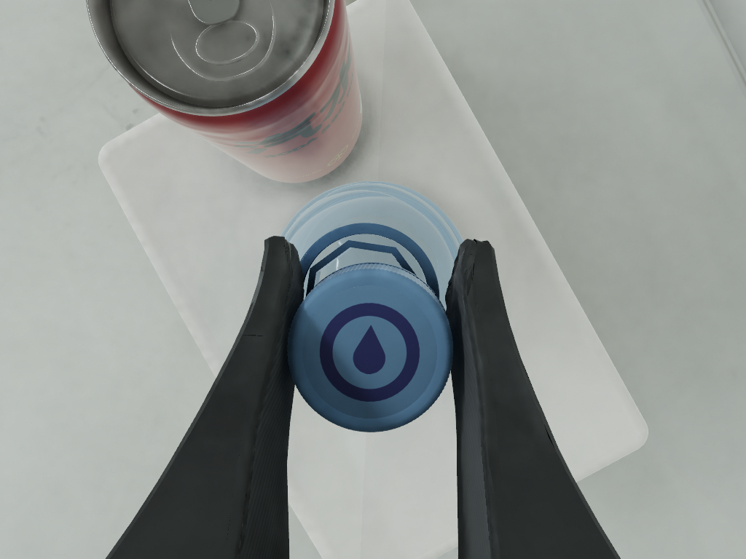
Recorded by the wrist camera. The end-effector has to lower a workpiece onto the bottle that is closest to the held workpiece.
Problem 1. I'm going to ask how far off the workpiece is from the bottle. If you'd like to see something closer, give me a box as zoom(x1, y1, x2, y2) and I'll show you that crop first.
zoom(200, 190, 500, 490)
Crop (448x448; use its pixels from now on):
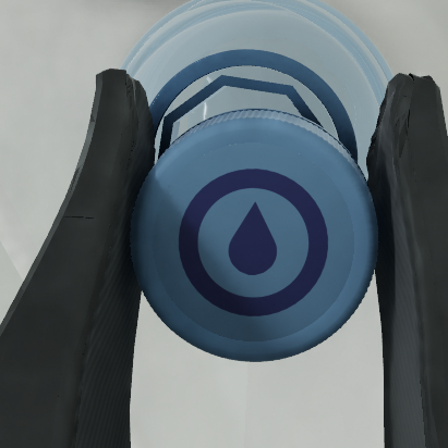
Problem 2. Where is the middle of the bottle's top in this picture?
(243, 165)
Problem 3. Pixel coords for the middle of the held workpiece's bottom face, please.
(257, 223)
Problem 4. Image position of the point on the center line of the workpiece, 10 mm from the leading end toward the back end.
(254, 237)
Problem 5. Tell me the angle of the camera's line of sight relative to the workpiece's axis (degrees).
10
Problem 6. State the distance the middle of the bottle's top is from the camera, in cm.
14.2 cm
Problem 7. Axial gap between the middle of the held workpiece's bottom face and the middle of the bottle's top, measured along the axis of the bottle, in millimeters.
Hard to tell from nearly end-on: roughly 0 to 8 mm. A look from the side would settle it.
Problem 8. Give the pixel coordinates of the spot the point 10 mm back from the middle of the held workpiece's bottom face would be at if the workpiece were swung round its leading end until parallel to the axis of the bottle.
(255, 234)
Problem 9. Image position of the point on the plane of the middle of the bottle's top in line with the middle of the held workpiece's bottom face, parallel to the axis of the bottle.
(257, 220)
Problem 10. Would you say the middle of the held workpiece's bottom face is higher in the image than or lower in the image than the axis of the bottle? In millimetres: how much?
7.6 mm lower
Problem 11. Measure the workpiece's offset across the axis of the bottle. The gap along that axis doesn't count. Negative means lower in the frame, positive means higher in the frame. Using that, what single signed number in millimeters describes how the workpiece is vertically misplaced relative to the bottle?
-7.6 mm
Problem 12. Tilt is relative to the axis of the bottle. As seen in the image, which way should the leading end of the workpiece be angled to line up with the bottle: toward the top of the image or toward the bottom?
bottom
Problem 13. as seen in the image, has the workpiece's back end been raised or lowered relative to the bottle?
it's been lowered.
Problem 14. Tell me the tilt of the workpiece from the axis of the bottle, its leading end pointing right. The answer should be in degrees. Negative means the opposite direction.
+1
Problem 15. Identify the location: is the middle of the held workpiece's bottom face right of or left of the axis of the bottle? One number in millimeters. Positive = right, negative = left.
+2.0
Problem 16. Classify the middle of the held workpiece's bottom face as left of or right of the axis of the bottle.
right
